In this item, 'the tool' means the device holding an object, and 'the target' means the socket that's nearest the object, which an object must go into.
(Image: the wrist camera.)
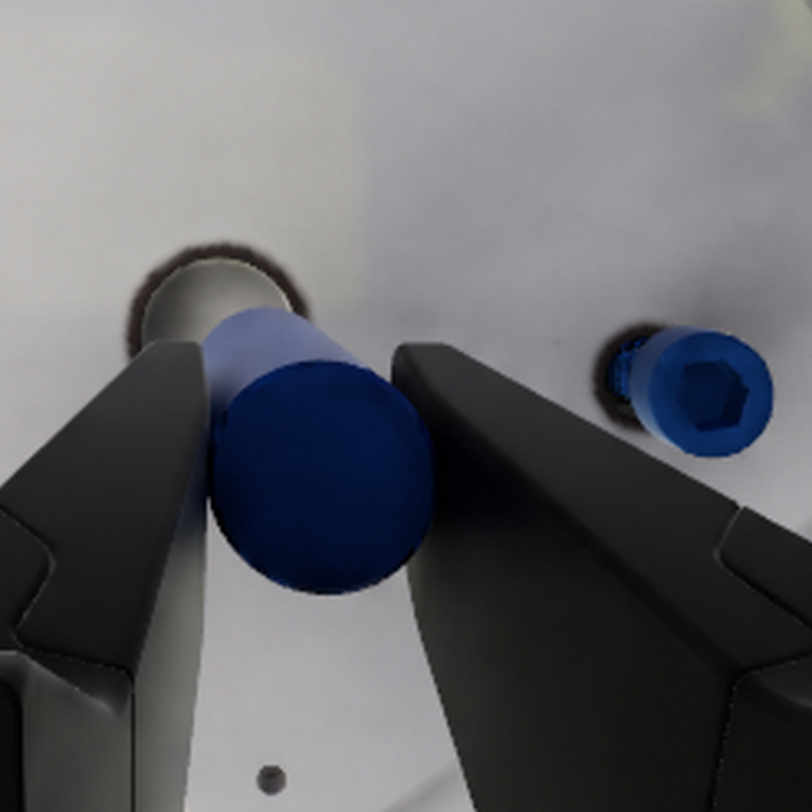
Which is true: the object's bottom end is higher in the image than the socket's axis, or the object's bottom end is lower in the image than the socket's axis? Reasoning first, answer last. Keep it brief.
Leading end at (266, 384), socket at (218, 336)
Gap along the axis ≈ 15.4 mm
Pushed straight in, it lands at (257, 365)
Its miss has a component of 28.8 px toward the bottom of the picture
Scale that way ≈ 8.72 px/mm
Offset = 28.8 / 8.72 = 3.3 mm
=> Lower

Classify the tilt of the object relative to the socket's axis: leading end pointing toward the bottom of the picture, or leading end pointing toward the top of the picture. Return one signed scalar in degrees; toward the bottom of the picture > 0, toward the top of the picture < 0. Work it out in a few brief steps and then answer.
Leading end at (266, 384)
30 mm back along its center line: (296, 431)
If it were straight, that would be at (292, 434)
The difference has a component of 3.2 px toward the top of the picture
At about 12.41 px/mm, that's 3.2 / 12.41 = 0.3 mm
Its rear end leans asin(0.3 / 30) = 1° that way, so its leading end points toward the bottom of the picture
=> 1
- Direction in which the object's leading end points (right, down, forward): [0.01, 0.04, 1.00]
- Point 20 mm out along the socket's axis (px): (225, 357)
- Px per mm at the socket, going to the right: 8.7
